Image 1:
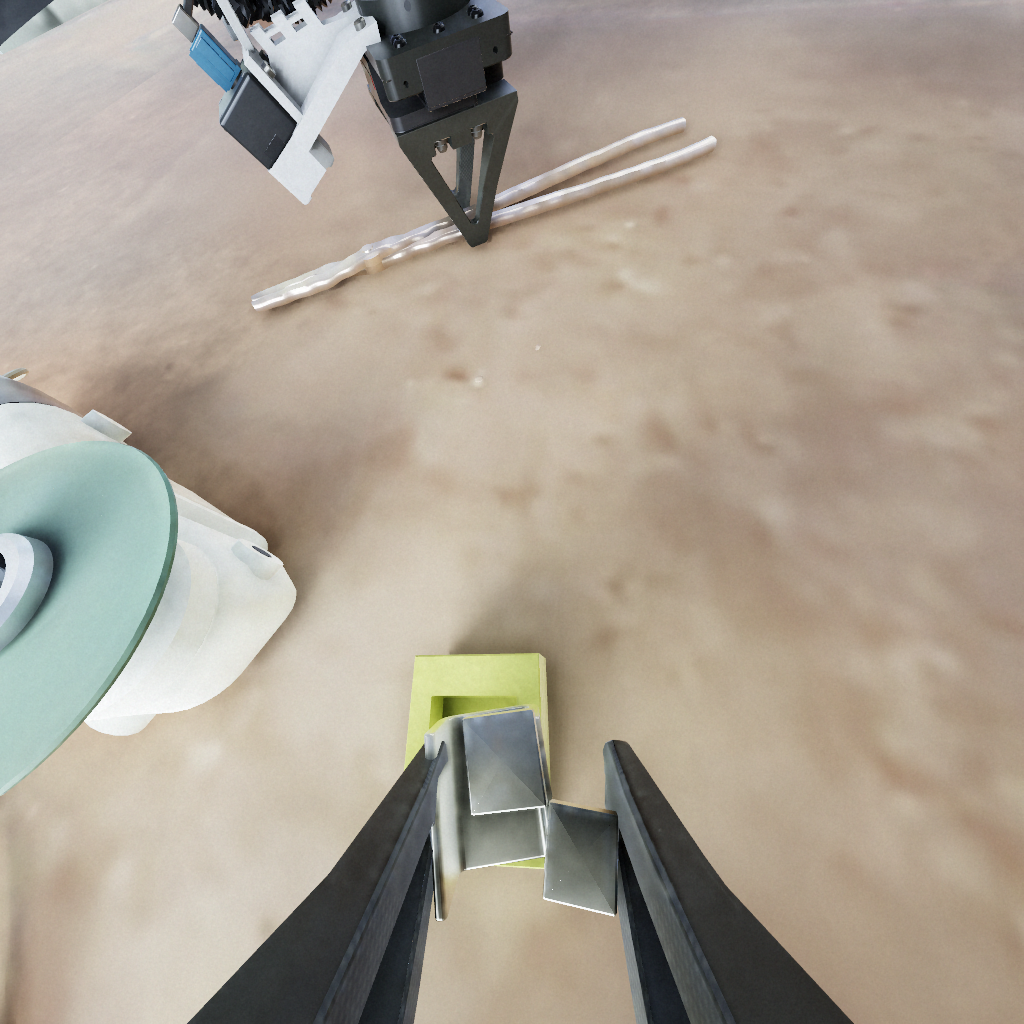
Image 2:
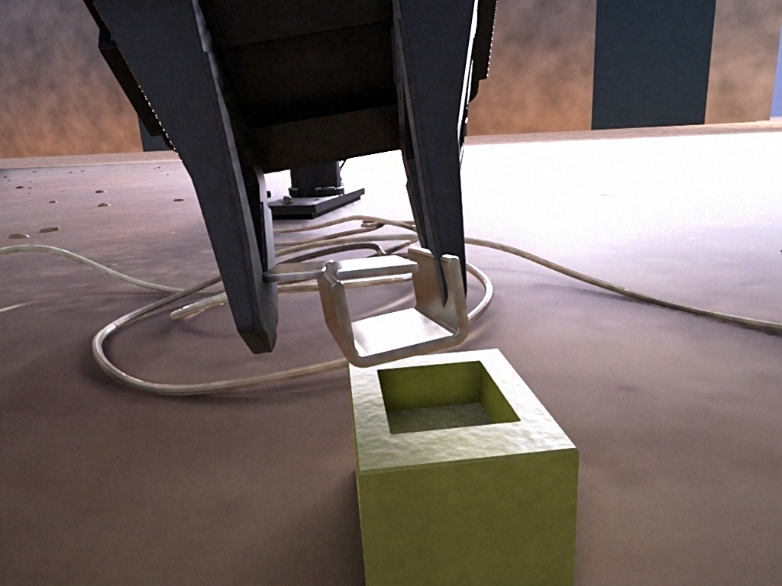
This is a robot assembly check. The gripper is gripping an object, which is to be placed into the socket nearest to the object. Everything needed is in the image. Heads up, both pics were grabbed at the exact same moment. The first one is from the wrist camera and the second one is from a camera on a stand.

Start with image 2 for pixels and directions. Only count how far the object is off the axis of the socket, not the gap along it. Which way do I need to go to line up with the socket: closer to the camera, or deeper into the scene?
Closer to the camera.
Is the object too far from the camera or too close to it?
Too far from the camera, by 0.6 mm.
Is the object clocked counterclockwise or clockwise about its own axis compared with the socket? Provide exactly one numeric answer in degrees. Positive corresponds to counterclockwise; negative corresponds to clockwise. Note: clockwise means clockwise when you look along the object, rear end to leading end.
8
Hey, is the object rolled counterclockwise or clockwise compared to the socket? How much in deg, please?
8° counterclockwise
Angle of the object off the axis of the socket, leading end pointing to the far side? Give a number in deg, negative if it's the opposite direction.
-5
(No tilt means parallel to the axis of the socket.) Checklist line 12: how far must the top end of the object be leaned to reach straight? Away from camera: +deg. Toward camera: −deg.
-5°
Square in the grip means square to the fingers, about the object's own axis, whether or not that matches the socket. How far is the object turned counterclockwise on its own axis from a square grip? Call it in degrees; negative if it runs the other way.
9
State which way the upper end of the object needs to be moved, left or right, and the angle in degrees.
Right, 7 degrees
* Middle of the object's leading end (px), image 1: (497, 779)
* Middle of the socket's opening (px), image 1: (471, 759)
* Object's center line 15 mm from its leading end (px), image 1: (492, 805)
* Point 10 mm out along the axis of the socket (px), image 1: (461, 766)
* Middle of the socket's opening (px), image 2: (441, 392)
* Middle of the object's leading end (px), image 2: (393, 339)
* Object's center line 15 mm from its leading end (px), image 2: (381, 275)
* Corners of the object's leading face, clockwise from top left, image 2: (331, 336), (424, 315), (468, 343), (352, 372)
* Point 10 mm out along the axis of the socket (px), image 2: (439, 352)
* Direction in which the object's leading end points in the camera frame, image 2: [0.18, 0.97, 0.18]
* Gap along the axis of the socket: 13.1 mm
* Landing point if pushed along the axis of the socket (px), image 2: (396, 392)
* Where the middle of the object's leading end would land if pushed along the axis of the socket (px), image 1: (505, 768)
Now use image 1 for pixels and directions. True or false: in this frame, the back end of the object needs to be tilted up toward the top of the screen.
True
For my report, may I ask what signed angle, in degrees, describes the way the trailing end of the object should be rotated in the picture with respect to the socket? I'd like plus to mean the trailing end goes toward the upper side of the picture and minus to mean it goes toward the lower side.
+6°
